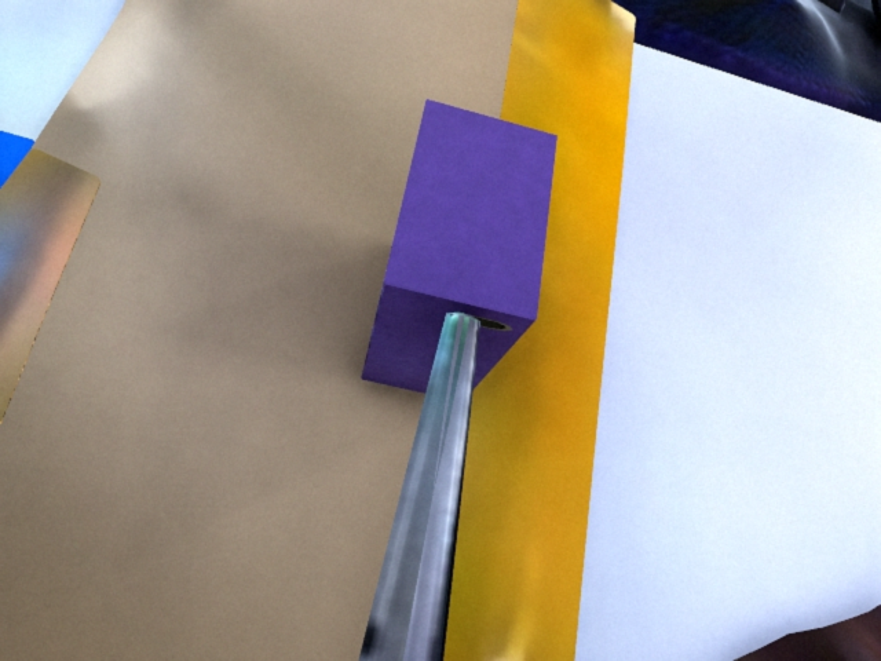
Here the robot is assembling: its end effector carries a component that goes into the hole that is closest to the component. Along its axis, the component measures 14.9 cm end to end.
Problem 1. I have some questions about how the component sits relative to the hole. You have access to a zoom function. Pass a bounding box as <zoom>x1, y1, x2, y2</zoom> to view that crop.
<zoom>330, 270, 580, 520</zoom>
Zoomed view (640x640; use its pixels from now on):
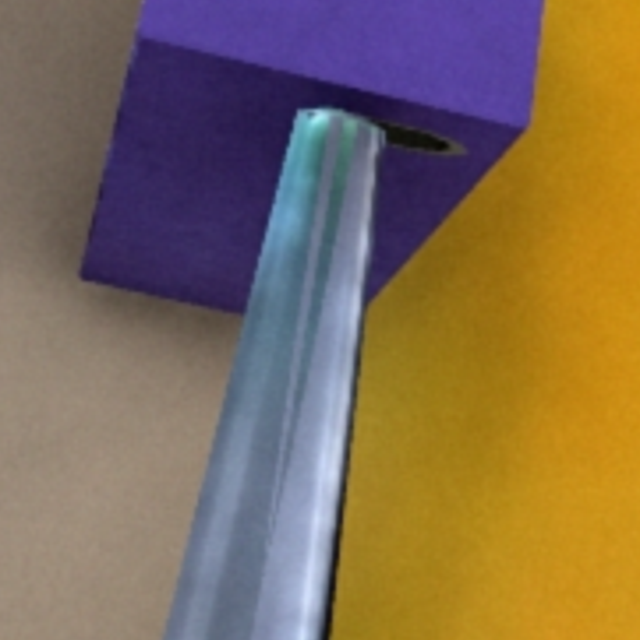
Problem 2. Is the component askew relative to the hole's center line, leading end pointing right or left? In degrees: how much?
1° right
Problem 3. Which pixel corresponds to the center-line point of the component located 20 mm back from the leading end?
[303, 332]
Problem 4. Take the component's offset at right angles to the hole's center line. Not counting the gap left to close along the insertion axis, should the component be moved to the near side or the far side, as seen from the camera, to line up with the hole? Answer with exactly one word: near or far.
far
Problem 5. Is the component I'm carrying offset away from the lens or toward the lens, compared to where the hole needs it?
It's offset toward the lens.
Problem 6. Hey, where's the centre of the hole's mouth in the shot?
[385, 133]
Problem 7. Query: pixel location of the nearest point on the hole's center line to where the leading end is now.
[383, 150]
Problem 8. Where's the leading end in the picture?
[343, 113]
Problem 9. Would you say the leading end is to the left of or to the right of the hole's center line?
left
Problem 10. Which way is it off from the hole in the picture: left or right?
Left
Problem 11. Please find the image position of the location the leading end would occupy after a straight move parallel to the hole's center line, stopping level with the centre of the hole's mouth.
[346, 95]
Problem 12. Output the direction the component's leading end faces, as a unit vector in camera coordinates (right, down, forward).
[0.18, -0.90, 0.40]
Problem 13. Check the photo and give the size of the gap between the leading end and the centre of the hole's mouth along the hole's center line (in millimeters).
1.8
